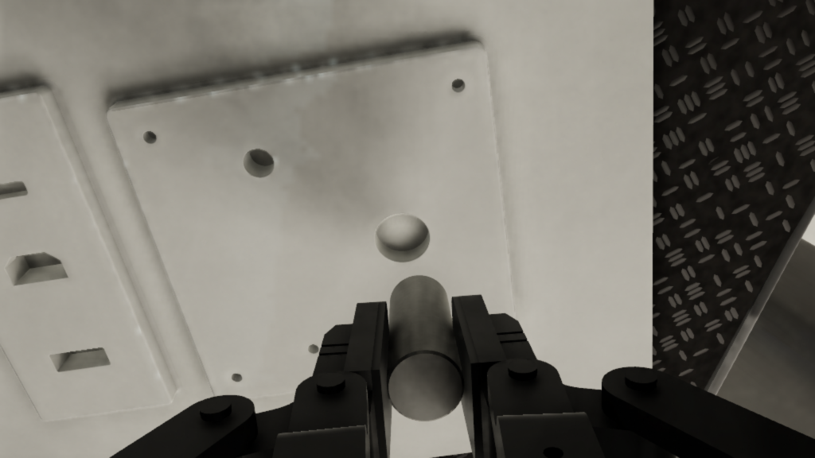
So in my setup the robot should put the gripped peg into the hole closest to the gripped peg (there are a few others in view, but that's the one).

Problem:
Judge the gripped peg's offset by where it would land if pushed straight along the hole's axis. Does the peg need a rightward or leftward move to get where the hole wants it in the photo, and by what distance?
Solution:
Leftward, 4 mm

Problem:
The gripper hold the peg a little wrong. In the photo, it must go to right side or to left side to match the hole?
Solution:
Left side

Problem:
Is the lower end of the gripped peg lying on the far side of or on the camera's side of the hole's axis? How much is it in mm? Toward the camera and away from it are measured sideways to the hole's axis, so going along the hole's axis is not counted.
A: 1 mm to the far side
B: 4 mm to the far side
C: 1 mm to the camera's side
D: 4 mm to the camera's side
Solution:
B

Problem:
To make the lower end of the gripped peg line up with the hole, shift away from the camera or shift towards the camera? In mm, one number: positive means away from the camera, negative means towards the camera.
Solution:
-4

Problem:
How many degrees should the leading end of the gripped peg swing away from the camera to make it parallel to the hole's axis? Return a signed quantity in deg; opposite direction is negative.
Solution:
-13

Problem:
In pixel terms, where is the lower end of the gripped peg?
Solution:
(418, 302)

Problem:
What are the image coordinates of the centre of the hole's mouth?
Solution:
(402, 238)

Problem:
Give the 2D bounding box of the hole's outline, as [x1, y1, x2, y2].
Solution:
[375, 213, 429, 262]

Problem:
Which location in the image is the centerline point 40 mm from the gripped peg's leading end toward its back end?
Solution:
(423, 366)

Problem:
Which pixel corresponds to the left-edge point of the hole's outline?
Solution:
(374, 239)

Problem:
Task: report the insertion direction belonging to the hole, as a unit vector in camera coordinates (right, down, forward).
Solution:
[-0.01, -0.46, 0.89]

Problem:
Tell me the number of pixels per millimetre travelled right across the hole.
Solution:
3.2

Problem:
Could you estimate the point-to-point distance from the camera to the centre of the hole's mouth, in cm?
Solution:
21.0 cm

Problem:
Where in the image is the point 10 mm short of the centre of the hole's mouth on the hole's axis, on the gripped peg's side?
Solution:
(402, 254)

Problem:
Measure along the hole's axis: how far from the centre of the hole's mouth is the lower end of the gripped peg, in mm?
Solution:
31 mm

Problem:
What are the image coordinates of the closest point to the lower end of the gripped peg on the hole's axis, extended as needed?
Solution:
(402, 291)

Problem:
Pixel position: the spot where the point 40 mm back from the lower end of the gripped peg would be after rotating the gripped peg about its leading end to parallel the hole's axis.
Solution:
(423, 401)

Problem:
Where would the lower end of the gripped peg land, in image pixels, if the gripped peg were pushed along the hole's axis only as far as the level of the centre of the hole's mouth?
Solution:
(416, 248)
